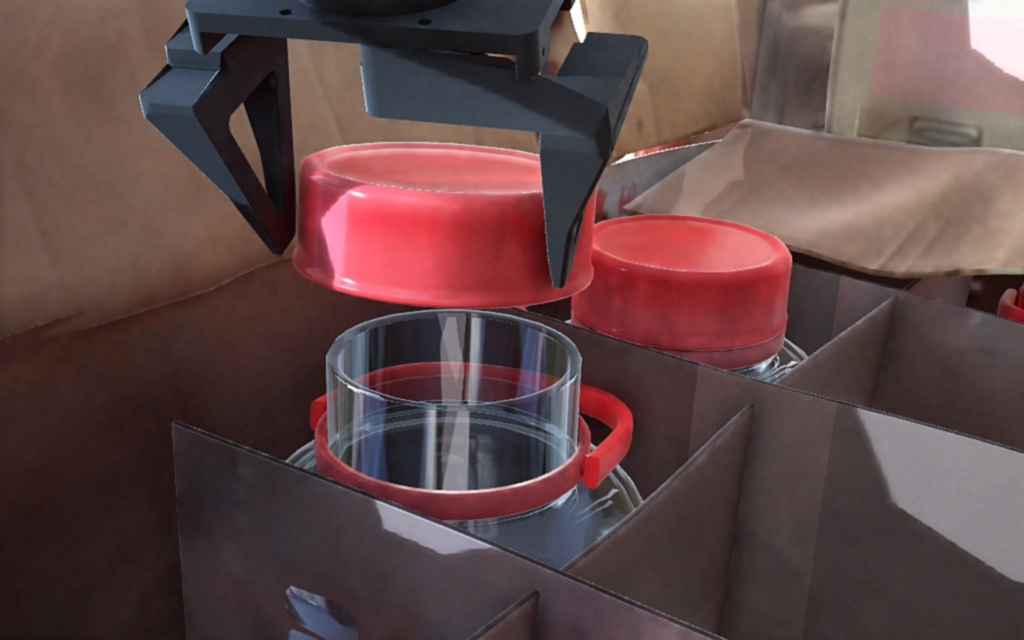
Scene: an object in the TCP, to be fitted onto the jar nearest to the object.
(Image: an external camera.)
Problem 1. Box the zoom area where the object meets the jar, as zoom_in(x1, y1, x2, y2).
zoom_in(250, 40, 780, 570)
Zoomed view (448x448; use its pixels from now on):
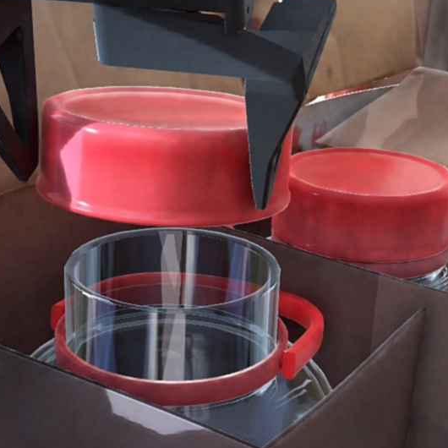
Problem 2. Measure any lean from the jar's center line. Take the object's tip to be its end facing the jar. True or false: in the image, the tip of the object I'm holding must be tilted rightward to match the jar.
True
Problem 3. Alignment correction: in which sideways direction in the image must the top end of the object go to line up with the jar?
Left
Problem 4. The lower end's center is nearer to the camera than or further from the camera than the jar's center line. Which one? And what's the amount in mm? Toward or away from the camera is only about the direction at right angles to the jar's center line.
9.4 mm nearer
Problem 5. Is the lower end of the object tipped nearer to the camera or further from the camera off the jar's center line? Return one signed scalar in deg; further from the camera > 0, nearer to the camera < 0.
-3
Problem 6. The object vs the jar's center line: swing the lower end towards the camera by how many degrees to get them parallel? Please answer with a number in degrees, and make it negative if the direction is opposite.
-3
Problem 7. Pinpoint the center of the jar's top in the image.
x=173, y=264
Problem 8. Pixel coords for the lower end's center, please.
x=164, y=190
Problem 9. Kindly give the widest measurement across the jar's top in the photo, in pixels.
215
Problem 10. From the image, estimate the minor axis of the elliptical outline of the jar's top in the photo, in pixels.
82
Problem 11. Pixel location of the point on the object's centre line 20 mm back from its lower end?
x=166, y=145
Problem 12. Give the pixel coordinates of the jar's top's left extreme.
x=65, y=262
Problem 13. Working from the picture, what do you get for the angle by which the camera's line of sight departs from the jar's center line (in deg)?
68
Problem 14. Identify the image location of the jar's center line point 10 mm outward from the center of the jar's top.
x=173, y=243
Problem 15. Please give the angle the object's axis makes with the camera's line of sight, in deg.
75
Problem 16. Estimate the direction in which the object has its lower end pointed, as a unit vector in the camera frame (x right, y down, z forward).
[-0.07, 0.95, 0.30]
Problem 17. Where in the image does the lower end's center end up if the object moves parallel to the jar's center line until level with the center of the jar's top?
x=163, y=272
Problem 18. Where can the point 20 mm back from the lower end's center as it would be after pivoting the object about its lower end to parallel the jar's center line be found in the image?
x=164, y=145
